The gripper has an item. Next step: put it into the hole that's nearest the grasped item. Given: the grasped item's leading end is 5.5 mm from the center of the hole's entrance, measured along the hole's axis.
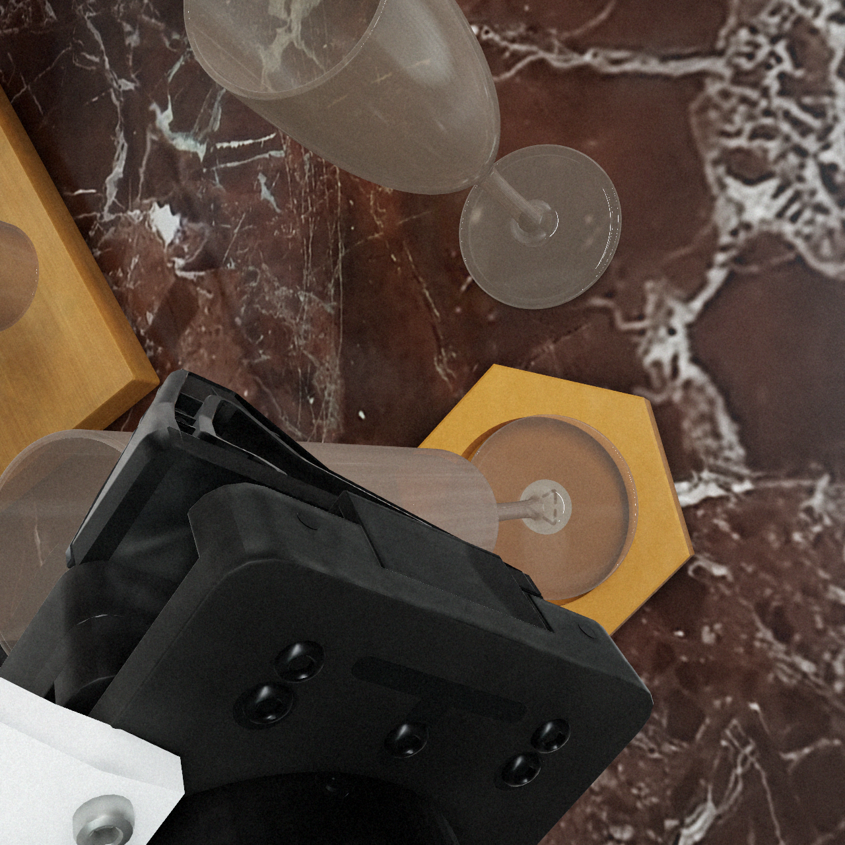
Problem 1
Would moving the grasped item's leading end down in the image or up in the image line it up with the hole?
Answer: down
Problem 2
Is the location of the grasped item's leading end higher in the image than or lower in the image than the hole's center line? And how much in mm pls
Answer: 2.1 mm higher
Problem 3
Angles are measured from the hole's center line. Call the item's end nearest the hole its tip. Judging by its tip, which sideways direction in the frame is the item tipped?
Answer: Right
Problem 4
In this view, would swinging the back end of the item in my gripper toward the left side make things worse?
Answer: Yes
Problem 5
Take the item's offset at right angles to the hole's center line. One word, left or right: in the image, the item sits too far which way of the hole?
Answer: right
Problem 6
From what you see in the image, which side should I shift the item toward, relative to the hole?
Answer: The left
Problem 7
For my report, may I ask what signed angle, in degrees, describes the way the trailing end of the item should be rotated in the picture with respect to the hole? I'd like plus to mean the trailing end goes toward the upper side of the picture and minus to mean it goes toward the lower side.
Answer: +2.0°
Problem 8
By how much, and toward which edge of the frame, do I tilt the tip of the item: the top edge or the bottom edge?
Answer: 2.0° toward the bottom edge
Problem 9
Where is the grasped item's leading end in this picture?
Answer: [546, 506]
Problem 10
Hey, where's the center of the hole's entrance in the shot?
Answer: [533, 512]
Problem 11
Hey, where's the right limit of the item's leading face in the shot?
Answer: [638, 507]
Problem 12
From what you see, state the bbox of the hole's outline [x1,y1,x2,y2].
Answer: [443, 416, 629, 608]
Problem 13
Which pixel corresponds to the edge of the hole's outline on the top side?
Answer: [532, 416]
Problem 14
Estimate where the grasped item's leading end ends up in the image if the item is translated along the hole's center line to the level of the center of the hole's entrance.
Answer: [550, 506]
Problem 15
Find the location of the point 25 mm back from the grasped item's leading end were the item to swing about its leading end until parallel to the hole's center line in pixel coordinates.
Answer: [529, 506]
